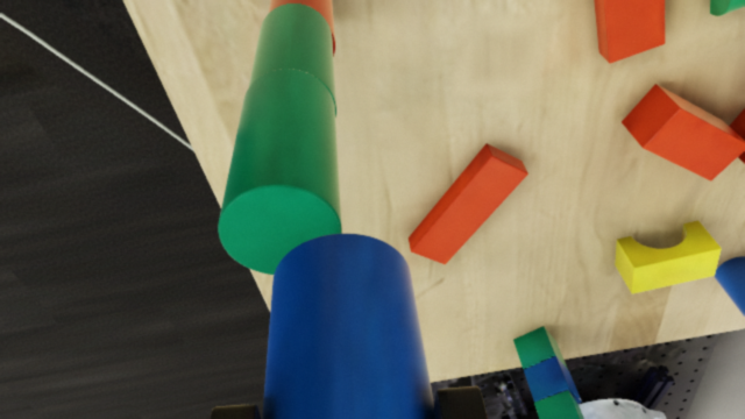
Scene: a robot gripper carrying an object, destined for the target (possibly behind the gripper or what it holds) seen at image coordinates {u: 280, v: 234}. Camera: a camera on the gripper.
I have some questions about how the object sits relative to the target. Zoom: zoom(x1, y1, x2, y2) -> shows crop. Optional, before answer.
zoom(130, 19, 530, 419)
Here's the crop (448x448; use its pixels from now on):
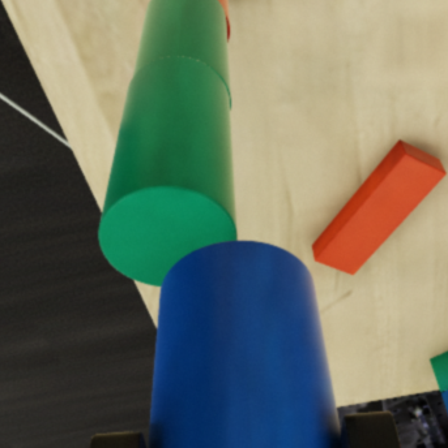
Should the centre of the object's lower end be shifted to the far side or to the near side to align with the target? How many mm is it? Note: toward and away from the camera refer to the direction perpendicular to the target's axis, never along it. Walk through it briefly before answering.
Leading end at (238, 294), target at (168, 241)
Gap along the axis ≈ 18.0 mm
Pushed straight on, it lands at (234, 231)
Its miss has a component of 9.8 px to the near side
Scale that way ≈ 3.45 px/mm
Offset = 9.8 / 3.45 = 2.8 mm
Final answer: far side, 2.8 mm
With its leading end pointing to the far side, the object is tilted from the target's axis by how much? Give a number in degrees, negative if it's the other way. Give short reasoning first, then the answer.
Leading end at (238, 294)
20 mm back along its center line: (242, 384)
If it were straight, that would be at (243, 384)
The difference has a component of 0.8 px to the far side
At about 3.52 px/mm, that's 0.8 / 3.52 = 0.2 mm
Its tail end leans asin(0.2 / 20) = 1° that way, so its leading end points to the near side
Final answer: -1
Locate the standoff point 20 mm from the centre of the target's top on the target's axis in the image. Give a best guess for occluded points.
(164, 313)
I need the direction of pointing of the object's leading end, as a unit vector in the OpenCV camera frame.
[-0.08, -0.65, 0.75]
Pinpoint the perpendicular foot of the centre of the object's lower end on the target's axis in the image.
(164, 305)
